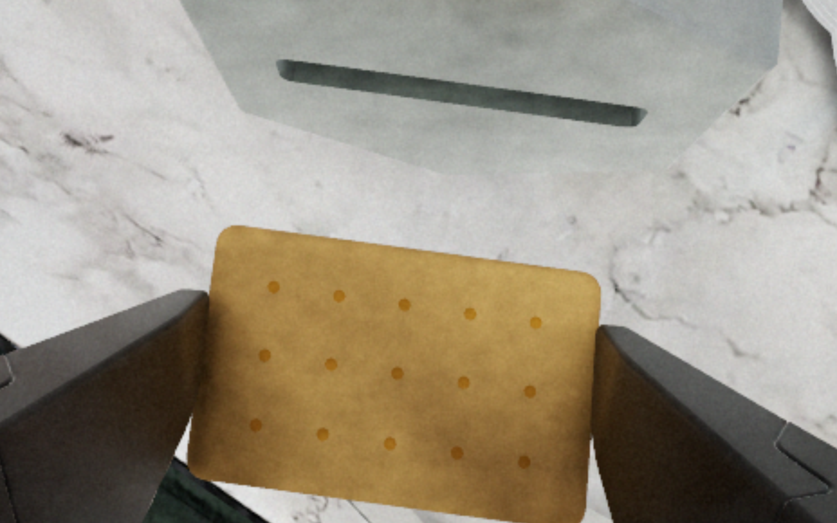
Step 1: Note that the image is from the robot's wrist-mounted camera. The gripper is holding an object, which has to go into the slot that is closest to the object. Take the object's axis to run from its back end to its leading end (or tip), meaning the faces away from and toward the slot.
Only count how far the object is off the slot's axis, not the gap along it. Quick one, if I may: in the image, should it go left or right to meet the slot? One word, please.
right
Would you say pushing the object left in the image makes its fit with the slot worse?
Yes
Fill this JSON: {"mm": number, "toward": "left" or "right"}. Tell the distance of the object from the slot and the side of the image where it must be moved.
{"mm": 4, "toward": "right"}
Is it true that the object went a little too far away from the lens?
No
